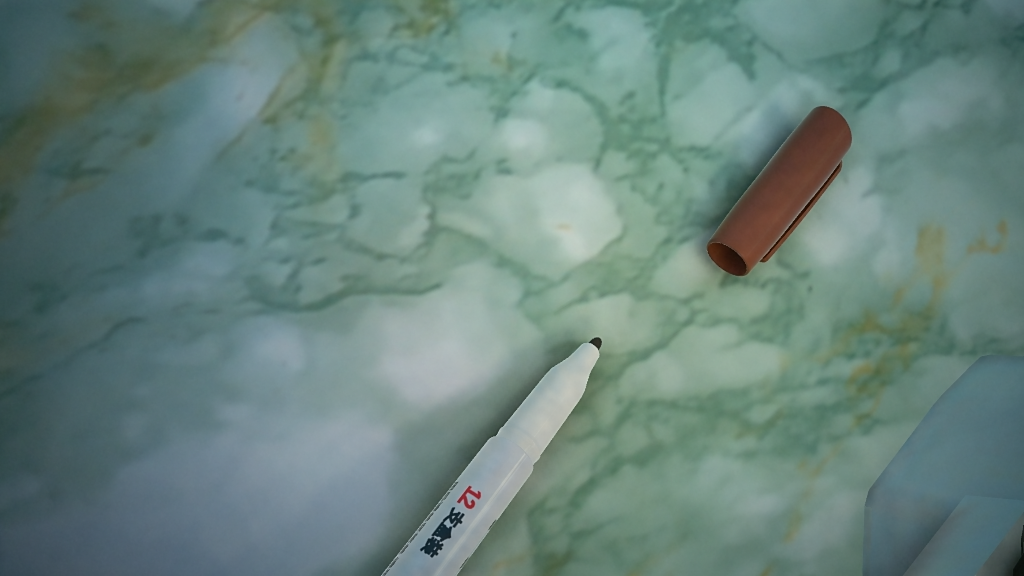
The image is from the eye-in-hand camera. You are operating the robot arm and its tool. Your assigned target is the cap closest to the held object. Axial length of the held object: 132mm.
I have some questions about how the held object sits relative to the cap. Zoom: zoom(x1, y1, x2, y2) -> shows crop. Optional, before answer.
zoom(420, 150, 740, 470)
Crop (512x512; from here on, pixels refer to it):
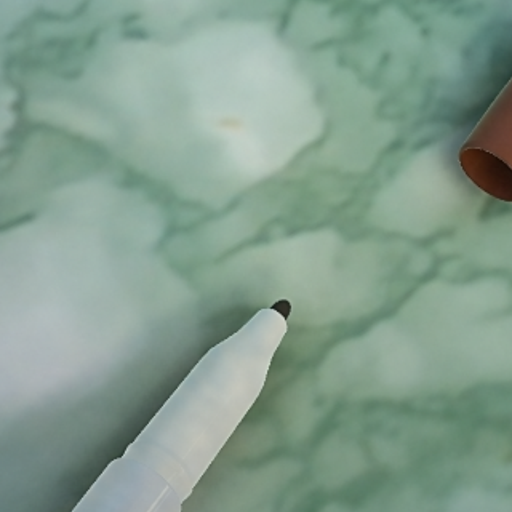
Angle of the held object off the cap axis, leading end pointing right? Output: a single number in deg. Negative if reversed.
-2
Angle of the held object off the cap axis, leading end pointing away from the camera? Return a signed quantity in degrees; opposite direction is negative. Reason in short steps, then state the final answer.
If it were straight, the held object would be seen about 69° from end-on
It's seen about 56° from end-on
Its back end leans 69 - 56 = 13° towards the camera, so its leading end points away from the camera
Answer: 13
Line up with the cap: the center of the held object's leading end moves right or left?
right
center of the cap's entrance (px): [491, 174]
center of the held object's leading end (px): [287, 301]
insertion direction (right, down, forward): [0.62, -0.70, 0.35]
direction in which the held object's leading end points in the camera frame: [0.54, -0.64, 0.55]
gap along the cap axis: 31.8 mm
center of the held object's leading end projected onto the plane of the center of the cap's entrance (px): [431, 126]
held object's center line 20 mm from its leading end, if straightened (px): [189, 420]
